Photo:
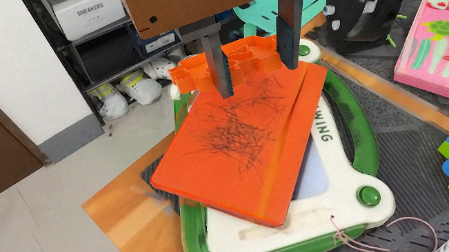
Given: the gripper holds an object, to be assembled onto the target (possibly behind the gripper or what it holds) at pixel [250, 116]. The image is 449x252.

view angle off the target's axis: 37 degrees
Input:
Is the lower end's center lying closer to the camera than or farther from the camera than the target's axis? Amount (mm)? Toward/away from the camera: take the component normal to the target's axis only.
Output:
farther, 22 mm
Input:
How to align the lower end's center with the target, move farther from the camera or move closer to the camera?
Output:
closer
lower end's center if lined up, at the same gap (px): x=250, y=83
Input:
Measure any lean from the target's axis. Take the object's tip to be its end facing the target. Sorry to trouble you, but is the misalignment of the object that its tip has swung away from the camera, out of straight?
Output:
No
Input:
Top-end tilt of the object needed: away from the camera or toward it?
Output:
The top end needs tilting 29° toward the camera.
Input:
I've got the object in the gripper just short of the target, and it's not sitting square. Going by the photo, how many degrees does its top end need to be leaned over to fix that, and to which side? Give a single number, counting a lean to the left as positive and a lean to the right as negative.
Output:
-15°
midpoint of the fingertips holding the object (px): x=255, y=74
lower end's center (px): x=231, y=67
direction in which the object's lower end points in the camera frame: [0.26, 0.87, 0.42]
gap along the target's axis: 55 mm
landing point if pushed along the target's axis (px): x=233, y=101
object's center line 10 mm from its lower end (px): x=228, y=58
